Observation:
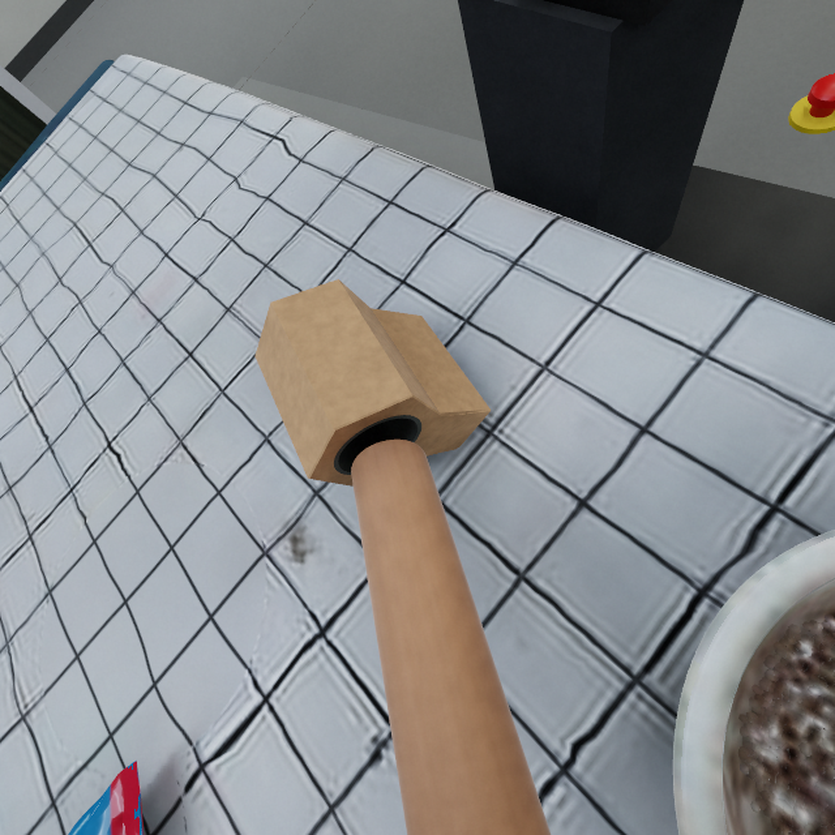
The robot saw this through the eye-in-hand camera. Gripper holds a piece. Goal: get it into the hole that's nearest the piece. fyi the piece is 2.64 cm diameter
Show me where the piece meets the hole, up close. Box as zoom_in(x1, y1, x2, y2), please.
zoom_in(200, 300, 640, 740)
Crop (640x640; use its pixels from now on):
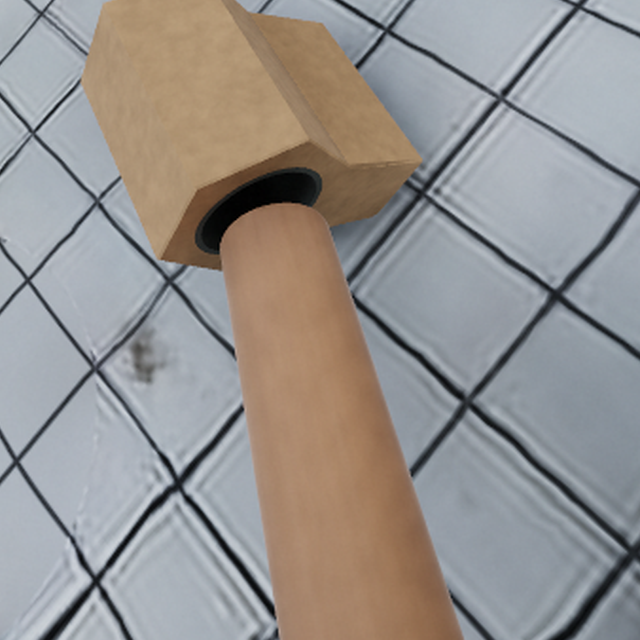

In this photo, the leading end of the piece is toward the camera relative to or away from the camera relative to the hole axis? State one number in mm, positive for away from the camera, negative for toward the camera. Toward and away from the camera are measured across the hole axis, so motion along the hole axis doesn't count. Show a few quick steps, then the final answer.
Leading end at (274, 239), hole at (260, 213)
Gap along the axis ≈ 8.9 mm
Pushed straight in, it lands at (258, 210)
Its miss has a component of 3.8 px toward the camera
Scale that way ≈ 1.78 px/mm
Offset = 3.8 / 1.78 = 2.1 mm
So: -2.1

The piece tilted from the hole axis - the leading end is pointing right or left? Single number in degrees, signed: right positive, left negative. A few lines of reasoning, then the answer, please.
Leading end at (274, 239)
50 mm back along its center line: (325, 451)
If it were straight, that would be at (385, 441)
The difference has a component of 54.0 px left
At about 5.32 px/mm, that's 54.0 / 5.32 = 10.2 mm
Its back end leans asin(10.2 / 50) = 12° that way, so its leading end points right
So: 12

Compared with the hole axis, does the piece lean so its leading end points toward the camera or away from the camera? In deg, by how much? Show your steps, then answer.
If it were straight, the piece would be seen about 67° from end-on
It's seen about 51° from end-on
Its back end leans 67 - 51 = 16° toward the camera, so its leading end points away from the camera
So: 16 deg away

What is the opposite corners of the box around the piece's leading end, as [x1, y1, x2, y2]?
[219, 200, 328, 274]

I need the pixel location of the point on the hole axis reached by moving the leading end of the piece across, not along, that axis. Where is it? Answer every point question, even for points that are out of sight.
(276, 242)
